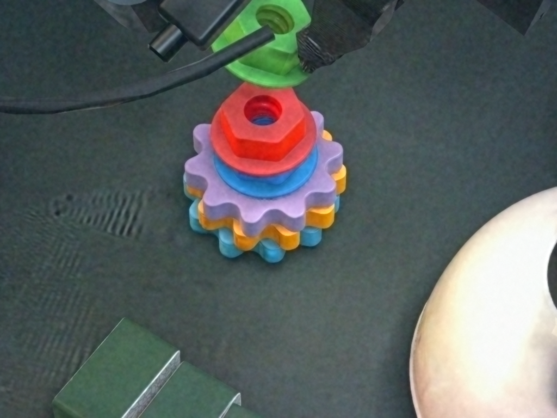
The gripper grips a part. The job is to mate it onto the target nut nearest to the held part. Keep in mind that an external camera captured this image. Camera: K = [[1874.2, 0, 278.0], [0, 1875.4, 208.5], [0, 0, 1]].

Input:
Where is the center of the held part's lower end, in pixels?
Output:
(262, 47)

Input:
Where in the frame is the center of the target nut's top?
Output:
(263, 109)

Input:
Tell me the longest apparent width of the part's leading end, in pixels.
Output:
113 px

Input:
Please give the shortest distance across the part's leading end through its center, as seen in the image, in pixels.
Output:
78 px

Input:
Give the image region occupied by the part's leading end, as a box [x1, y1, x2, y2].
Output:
[208, 5, 315, 90]

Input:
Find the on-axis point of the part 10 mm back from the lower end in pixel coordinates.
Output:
(272, 25)

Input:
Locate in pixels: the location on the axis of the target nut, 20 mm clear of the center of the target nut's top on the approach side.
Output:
(263, 70)

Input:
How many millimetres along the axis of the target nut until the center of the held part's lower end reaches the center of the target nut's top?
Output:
30.4 mm

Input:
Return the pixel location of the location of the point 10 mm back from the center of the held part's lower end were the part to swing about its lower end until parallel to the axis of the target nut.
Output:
(262, 26)

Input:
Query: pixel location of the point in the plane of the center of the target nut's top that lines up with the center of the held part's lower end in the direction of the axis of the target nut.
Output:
(262, 108)

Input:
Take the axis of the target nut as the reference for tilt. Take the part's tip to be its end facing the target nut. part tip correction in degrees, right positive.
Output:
17

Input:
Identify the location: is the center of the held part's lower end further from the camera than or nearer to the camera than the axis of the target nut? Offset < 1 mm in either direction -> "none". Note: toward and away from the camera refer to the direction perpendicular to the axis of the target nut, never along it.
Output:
none

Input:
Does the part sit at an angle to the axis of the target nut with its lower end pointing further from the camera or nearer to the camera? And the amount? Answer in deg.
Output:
nearer, 4°

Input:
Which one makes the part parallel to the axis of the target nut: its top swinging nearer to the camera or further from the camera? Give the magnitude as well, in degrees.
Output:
nearer, 4°

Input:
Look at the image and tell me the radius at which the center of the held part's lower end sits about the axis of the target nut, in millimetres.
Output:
0.4 mm
